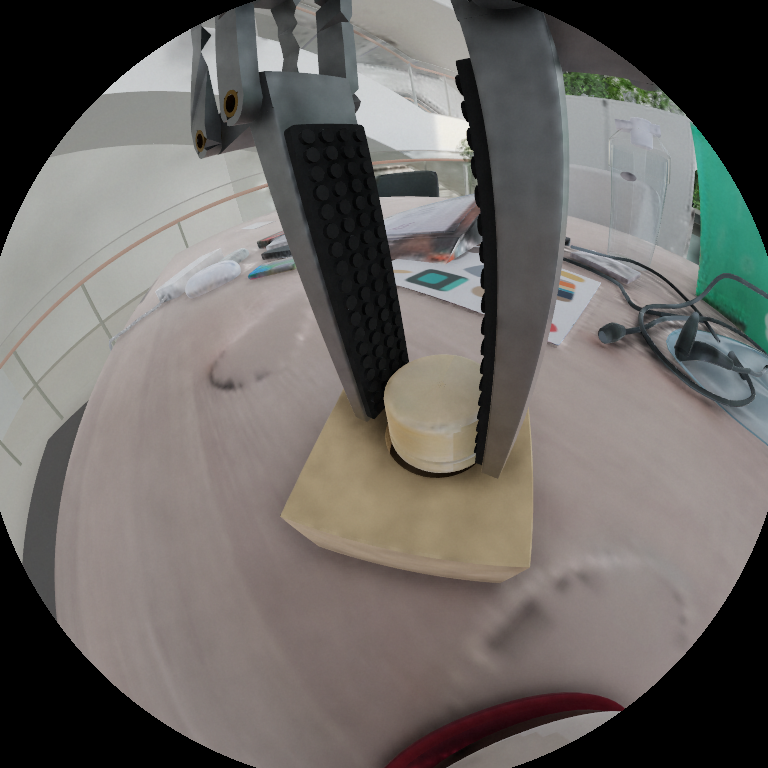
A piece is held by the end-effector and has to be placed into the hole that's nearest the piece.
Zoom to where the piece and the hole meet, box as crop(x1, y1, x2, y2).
crop(360, 360, 550, 550)
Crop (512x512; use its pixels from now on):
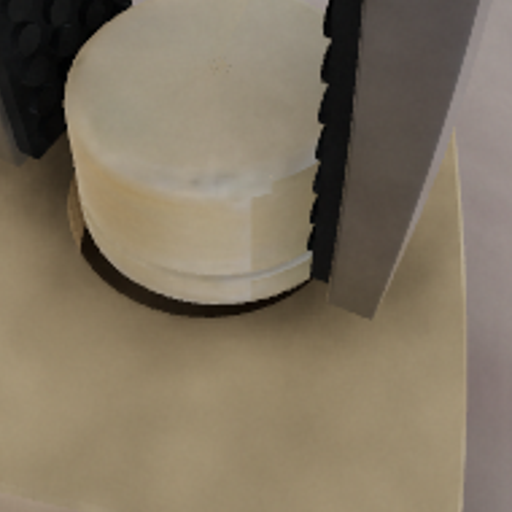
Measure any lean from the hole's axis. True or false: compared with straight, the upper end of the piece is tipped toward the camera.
False
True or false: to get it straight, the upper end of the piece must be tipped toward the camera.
True
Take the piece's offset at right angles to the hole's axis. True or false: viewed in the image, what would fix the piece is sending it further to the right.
False
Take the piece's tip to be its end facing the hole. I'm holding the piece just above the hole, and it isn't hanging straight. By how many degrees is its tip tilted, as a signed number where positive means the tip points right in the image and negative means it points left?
2°
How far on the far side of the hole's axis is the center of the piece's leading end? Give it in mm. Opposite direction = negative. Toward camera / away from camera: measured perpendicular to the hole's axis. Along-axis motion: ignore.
-0.5
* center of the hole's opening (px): [208, 191]
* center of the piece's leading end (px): [222, 187]
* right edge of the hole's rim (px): [348, 190]
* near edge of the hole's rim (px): [205, 317]
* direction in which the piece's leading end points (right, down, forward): [0.18, 0.76, 0.62]
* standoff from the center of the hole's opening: 1.3 mm
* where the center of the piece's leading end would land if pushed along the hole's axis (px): [222, 195]
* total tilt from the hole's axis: 4°
